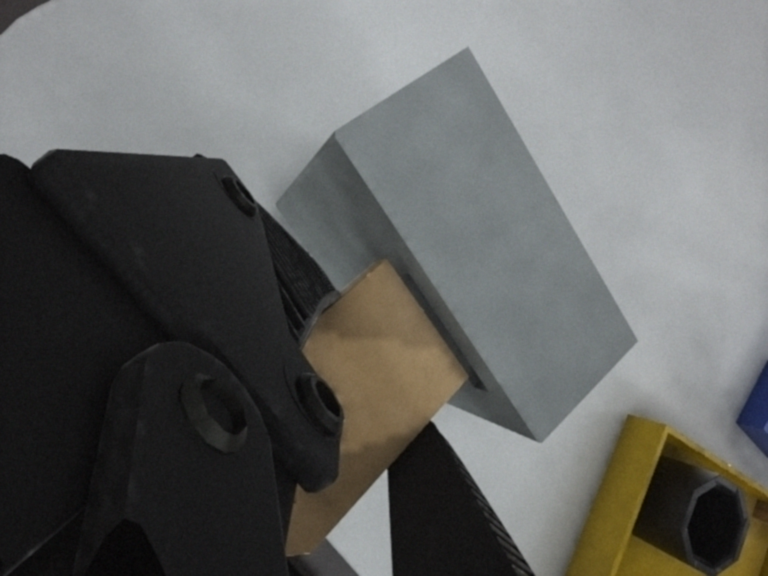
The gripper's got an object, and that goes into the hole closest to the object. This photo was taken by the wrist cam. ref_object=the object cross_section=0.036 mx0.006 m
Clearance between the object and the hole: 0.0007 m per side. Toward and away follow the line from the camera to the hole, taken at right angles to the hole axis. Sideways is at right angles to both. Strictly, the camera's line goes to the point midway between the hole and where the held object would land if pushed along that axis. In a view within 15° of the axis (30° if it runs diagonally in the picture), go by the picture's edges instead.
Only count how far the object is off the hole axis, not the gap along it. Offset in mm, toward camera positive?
6 mm

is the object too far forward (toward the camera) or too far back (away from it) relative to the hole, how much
too far forward, 6 mm

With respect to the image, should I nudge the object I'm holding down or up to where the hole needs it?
down

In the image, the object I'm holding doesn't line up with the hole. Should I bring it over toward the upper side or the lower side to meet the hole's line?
lower

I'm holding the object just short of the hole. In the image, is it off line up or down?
up

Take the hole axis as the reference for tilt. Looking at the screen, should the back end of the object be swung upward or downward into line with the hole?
upward

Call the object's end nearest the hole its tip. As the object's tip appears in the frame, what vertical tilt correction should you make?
Tip tilted down

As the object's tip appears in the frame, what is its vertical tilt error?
Tip tilted up

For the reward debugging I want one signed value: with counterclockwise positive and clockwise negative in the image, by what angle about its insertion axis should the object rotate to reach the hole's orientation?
1.6°

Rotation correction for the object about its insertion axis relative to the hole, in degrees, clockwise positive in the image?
-1.6

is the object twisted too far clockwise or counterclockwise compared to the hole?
clockwise

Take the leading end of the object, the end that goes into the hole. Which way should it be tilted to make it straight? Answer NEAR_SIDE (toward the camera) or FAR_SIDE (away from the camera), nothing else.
NEAR_SIDE
